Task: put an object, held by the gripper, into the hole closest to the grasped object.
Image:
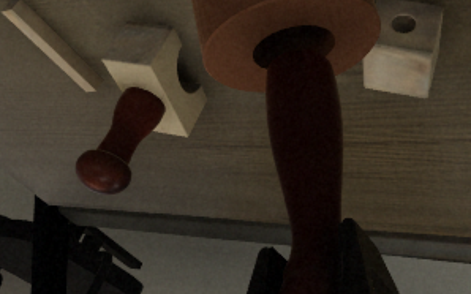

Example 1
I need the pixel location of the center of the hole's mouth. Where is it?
(294, 49)
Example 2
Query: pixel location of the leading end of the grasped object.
(299, 71)
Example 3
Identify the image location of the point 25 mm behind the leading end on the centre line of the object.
(306, 147)
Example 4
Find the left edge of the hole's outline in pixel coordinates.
(253, 59)
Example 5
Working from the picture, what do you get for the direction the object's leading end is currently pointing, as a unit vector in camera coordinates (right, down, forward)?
[-0.12, -0.78, 0.61]
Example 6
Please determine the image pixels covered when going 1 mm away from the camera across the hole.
1.9
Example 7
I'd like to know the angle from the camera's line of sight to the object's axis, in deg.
47
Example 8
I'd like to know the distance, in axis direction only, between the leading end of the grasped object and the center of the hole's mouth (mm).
7
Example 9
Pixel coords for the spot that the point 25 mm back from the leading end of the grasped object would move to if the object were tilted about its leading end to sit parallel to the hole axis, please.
(321, 157)
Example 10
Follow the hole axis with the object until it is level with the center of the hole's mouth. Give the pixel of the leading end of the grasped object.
(294, 50)
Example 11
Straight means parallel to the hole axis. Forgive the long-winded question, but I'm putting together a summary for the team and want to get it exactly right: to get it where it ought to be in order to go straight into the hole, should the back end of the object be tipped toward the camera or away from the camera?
Away
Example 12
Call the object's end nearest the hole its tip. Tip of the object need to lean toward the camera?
Yes
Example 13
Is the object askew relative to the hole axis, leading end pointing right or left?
Right
